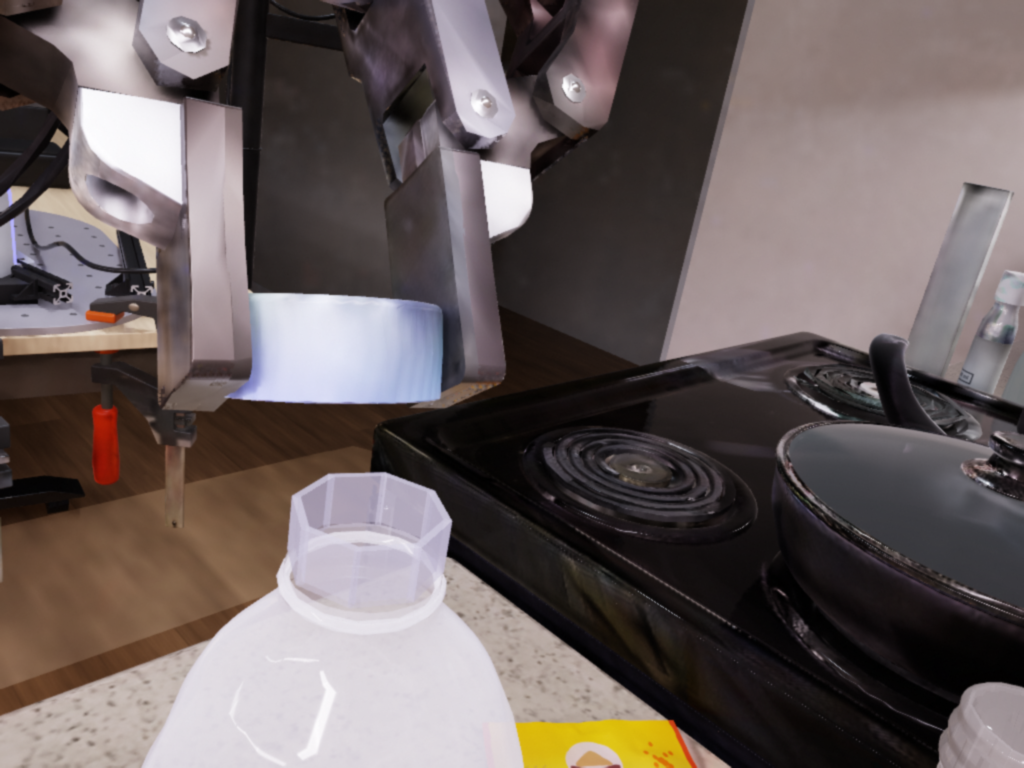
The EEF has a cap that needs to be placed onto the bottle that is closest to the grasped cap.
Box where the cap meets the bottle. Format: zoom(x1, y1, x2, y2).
zoom(30, 240, 510, 720)
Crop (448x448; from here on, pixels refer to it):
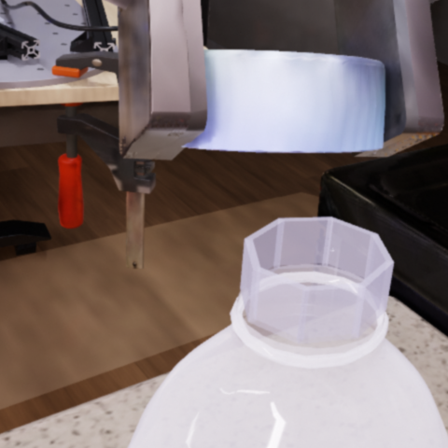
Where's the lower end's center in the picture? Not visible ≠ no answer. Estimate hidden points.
(278, 145)
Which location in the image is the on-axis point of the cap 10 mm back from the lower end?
(279, 82)
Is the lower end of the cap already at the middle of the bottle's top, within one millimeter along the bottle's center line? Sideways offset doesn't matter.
no
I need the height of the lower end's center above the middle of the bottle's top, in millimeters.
24.8
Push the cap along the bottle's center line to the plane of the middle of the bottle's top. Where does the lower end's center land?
(264, 280)
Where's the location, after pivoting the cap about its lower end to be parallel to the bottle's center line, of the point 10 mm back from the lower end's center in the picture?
(284, 86)
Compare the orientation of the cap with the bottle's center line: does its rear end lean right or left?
left
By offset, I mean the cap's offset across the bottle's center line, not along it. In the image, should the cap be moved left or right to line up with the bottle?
Right
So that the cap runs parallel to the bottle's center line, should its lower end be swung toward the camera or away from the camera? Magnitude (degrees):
19° away
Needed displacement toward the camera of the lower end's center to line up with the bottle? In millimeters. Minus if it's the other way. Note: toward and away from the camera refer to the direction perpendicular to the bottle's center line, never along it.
-11.4
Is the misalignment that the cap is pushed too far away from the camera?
No
